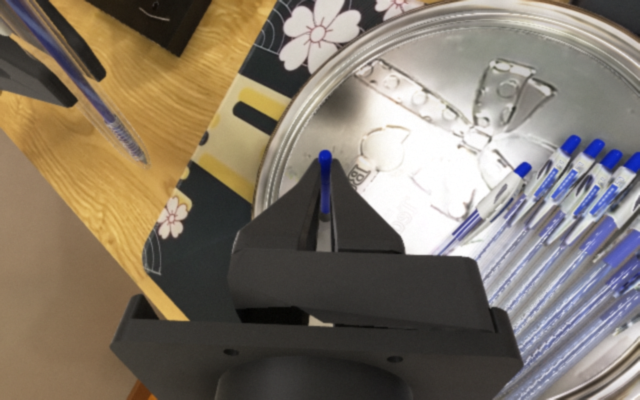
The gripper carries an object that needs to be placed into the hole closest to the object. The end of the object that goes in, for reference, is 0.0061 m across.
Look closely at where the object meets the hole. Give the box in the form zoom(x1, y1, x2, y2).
zoom(280, 140, 380, 240)
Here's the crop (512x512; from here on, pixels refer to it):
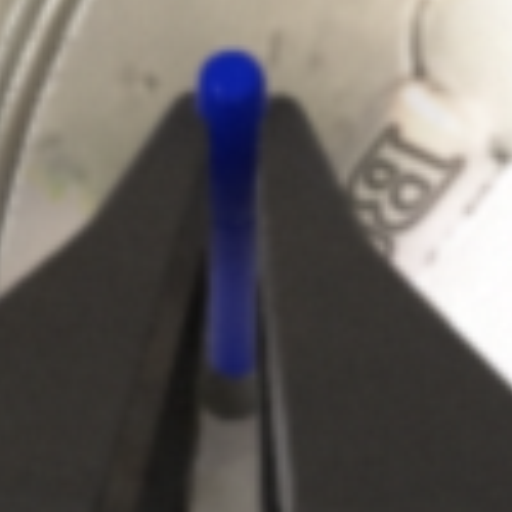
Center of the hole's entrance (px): [231, 394]
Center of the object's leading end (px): [236, 353]
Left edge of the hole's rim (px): [200, 387]
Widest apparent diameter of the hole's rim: 63 px
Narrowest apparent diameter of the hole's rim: 52 px
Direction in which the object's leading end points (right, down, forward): [0.02, 0.45, 0.89]
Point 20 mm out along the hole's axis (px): [256, 290]
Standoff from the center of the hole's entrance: 5 mm
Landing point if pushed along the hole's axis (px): [230, 380]
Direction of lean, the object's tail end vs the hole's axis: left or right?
Left
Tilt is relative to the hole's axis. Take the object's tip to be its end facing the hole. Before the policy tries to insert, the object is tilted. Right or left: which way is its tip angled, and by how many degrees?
Right, 6 degrees
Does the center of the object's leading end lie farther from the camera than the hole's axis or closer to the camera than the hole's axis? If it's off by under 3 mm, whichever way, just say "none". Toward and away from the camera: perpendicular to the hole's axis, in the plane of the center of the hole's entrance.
none
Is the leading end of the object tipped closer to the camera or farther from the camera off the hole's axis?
Farther
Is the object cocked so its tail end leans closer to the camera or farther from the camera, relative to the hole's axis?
Closer
